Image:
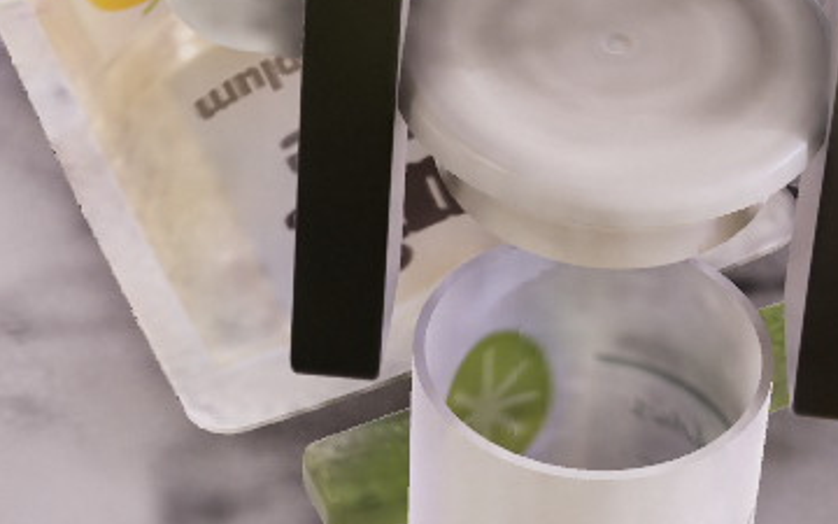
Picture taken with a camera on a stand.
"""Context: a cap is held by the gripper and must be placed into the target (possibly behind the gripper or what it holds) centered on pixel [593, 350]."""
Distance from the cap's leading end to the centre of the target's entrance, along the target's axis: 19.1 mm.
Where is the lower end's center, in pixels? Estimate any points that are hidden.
[604, 145]
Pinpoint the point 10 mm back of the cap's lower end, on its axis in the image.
[615, 51]
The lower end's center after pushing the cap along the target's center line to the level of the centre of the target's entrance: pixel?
[591, 322]
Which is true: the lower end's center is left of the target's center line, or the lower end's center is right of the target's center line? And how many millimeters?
0 mm
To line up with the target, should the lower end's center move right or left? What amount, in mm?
0 mm
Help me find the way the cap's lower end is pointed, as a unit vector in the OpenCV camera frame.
[-0.05, 0.71, 0.70]
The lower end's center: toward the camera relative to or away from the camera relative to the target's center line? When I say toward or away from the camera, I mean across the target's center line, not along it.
Away
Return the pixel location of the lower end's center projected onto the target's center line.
[606, 173]
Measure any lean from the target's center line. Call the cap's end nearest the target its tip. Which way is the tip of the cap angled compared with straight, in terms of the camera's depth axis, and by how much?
Away from the camera, 4°
